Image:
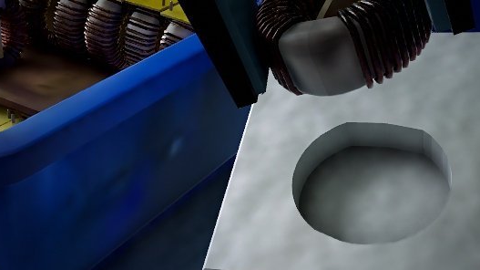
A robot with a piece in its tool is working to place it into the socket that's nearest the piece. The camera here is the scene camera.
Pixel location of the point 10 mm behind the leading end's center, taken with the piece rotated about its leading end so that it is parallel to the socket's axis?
[349, 19]
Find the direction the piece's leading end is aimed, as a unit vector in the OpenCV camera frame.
[0.37, 0.72, 0.59]
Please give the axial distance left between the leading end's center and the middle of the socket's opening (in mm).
38.8
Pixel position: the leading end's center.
[354, 53]
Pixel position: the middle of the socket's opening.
[370, 177]
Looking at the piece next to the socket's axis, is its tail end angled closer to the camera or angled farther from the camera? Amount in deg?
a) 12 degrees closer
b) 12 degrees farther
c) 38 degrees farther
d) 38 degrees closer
b
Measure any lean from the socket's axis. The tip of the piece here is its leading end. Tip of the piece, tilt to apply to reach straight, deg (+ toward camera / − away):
-12°
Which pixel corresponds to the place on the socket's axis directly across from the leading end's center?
[353, 70]
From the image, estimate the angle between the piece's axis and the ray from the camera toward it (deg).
60
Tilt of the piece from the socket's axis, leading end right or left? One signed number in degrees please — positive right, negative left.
11
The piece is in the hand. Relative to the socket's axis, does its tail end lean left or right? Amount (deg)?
11 degrees left
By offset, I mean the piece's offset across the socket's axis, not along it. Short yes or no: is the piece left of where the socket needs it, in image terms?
No
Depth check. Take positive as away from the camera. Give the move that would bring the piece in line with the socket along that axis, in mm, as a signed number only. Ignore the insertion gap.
-5.3
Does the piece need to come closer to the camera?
Yes.
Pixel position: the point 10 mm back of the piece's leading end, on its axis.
[340, 16]
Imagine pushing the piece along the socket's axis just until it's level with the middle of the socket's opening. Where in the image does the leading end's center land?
[370, 161]
